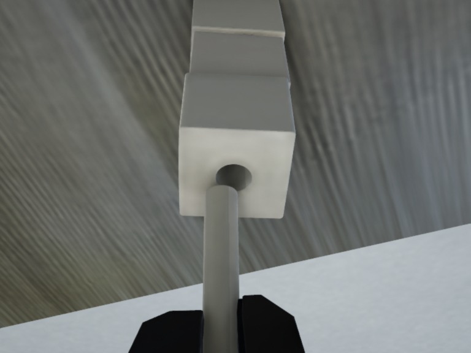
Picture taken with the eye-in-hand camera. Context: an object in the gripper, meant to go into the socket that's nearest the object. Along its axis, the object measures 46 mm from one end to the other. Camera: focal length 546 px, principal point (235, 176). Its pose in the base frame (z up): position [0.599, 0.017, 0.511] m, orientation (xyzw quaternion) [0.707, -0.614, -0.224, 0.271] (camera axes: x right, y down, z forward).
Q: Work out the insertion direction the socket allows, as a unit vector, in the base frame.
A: [0.00, 0.00, -1.00]

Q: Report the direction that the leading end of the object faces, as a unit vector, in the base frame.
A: [0.28, 0.04, -0.96]

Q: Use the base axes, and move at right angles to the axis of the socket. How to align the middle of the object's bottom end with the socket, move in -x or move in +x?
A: +x

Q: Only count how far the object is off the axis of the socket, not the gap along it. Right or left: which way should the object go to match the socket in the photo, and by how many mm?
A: Right, 3.4 mm

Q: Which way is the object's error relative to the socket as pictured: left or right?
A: Left

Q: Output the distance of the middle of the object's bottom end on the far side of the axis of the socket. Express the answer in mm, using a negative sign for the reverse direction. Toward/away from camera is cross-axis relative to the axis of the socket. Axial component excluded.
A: 3.0

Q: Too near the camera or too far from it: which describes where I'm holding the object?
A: Too far from it.

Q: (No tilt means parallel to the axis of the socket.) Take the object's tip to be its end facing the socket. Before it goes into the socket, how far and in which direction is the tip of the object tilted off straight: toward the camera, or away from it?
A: 17° toward the camera

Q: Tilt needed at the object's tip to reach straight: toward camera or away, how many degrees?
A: Away, 17°
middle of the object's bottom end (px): (221, 192)
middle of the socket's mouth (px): (233, 178)
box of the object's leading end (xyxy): [204, 183, 237, 200]
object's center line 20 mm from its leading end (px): (221, 263)
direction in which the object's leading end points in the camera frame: [-0.01, -0.85, 0.53]
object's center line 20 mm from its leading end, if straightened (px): (220, 250)
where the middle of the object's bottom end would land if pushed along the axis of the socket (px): (221, 187)
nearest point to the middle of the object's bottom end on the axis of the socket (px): (233, 183)
